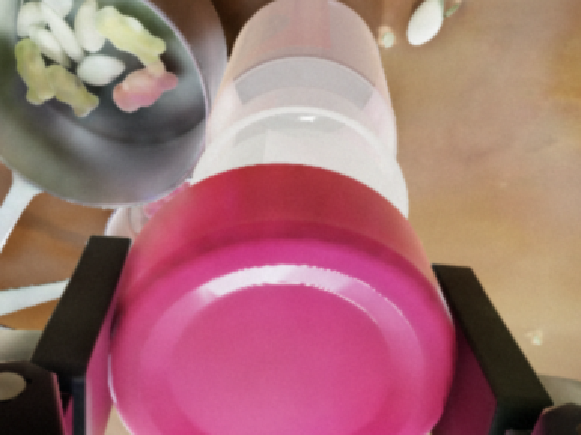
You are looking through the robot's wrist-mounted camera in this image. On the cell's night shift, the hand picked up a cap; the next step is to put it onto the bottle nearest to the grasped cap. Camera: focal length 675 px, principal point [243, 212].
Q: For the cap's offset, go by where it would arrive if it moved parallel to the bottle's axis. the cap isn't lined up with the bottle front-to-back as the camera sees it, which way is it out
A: forward, toward the camera
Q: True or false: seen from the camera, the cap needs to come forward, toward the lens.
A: False
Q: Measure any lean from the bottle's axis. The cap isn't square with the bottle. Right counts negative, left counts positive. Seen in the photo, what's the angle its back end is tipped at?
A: -5.1°
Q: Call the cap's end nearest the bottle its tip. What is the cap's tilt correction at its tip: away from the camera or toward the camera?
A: The tip needs 3.0° toward the camera.
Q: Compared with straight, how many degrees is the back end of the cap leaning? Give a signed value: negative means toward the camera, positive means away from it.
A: -3.0°
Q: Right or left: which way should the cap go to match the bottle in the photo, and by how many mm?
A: Right, 2.7 mm
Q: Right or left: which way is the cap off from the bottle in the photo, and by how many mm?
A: Left, 2.7 mm
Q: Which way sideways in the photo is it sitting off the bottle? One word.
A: left
